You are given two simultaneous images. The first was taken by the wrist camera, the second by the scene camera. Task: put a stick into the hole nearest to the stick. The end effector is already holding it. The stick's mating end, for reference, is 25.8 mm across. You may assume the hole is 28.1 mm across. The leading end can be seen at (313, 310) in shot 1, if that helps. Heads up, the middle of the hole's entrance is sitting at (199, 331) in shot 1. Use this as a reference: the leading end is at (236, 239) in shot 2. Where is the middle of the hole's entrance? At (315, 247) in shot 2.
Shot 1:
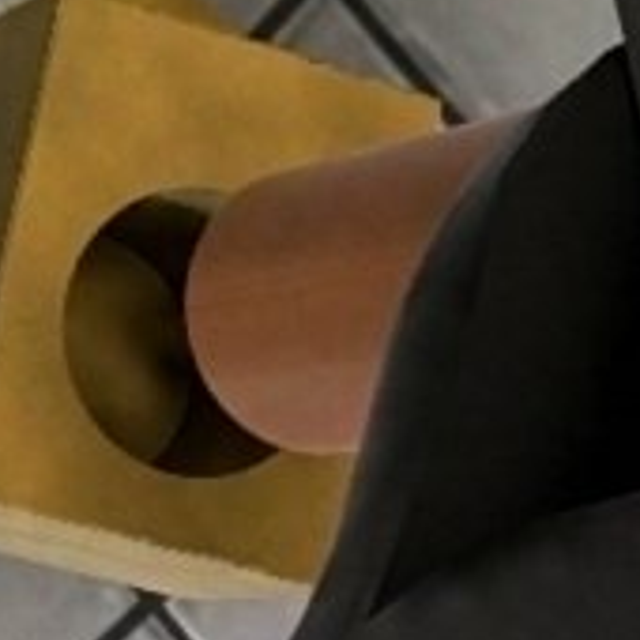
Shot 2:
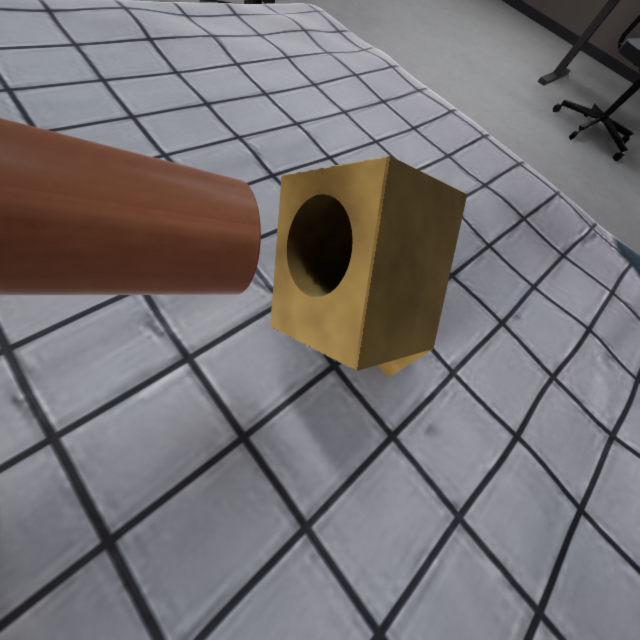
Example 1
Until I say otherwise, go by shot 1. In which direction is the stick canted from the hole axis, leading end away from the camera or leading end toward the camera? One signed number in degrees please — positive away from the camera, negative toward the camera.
-2
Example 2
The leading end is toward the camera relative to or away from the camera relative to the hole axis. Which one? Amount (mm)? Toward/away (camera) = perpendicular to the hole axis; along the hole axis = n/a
1 mm away
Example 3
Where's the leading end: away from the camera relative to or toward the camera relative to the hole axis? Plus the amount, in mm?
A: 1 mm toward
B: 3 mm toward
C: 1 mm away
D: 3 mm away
C
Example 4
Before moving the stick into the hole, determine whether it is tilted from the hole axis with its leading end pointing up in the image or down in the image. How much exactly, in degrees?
2 deg up
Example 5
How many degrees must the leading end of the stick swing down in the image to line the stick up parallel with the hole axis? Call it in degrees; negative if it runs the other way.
+2
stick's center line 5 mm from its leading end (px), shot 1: (338, 306)
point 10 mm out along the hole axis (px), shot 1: (240, 322)
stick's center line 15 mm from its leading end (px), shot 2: (165, 231)
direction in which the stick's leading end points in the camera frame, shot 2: [0.78, -0.06, 0.62]
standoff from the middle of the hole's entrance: 23 mm
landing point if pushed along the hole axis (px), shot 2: (312, 248)
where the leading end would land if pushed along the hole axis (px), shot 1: (214, 332)
